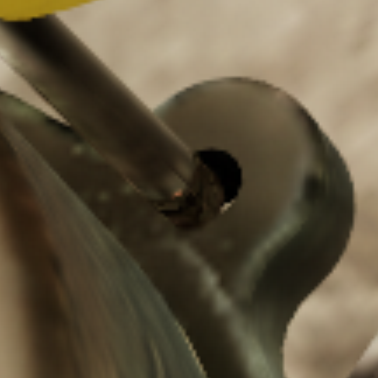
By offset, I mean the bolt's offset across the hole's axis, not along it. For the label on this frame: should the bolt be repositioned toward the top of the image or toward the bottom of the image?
Top

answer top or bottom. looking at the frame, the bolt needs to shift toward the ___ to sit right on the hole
top

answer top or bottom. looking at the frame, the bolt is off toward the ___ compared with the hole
bottom

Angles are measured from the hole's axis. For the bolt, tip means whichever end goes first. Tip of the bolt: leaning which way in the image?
Right

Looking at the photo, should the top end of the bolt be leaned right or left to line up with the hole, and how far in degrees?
Right, 2°

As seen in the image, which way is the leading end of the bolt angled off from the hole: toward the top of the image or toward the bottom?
top
